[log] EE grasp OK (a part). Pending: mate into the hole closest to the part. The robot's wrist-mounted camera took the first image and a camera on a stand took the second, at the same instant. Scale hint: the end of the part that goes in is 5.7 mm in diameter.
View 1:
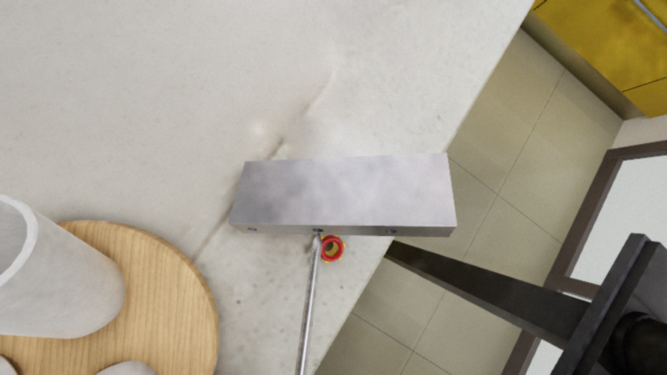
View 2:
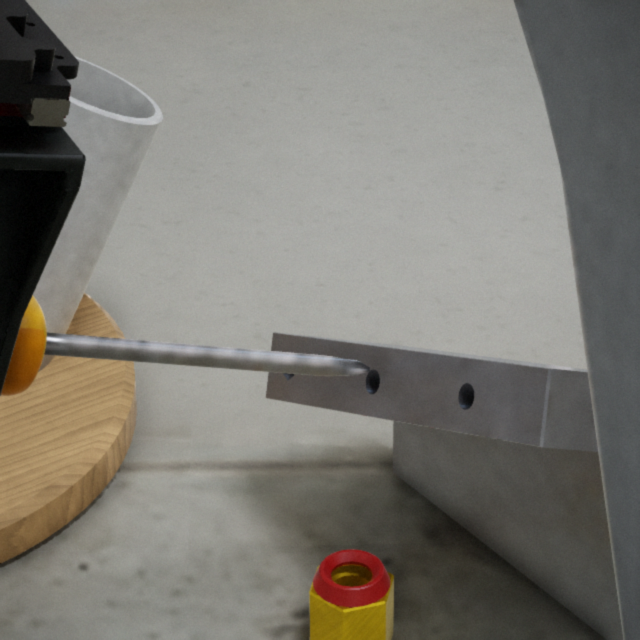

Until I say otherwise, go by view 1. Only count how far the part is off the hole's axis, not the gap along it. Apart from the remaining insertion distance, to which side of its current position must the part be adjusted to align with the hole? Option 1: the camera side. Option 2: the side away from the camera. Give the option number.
2
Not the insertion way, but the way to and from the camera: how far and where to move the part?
3.8 mm farther from the camera
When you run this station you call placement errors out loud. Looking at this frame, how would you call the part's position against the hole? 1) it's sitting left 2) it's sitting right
2
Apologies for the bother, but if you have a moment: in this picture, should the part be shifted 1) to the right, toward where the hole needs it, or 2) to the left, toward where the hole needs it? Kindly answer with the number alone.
2
